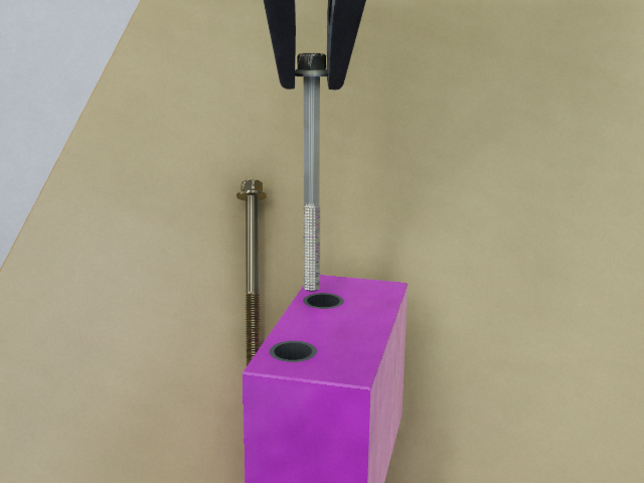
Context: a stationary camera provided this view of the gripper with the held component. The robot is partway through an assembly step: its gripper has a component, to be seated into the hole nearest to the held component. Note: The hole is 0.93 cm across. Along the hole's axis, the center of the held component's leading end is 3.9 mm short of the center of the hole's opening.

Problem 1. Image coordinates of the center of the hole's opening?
(323, 300)
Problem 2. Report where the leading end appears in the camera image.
(311, 289)
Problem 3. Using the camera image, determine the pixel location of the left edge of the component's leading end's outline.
(303, 289)
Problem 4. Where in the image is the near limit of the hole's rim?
(323, 307)
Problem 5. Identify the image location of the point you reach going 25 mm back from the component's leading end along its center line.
(311, 202)
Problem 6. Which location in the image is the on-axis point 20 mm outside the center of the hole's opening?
(324, 232)
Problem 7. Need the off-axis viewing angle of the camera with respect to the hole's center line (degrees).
67
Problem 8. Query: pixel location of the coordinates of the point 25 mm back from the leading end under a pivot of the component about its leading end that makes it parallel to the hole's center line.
(312, 202)
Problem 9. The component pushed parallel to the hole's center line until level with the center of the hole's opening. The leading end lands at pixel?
(311, 302)
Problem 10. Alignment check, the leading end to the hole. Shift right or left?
right
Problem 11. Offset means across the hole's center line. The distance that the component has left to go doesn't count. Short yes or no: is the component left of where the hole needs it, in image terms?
Yes
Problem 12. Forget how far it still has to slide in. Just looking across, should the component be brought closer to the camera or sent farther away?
farther away
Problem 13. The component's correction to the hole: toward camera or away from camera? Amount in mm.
Away from camera, 1.3 mm.
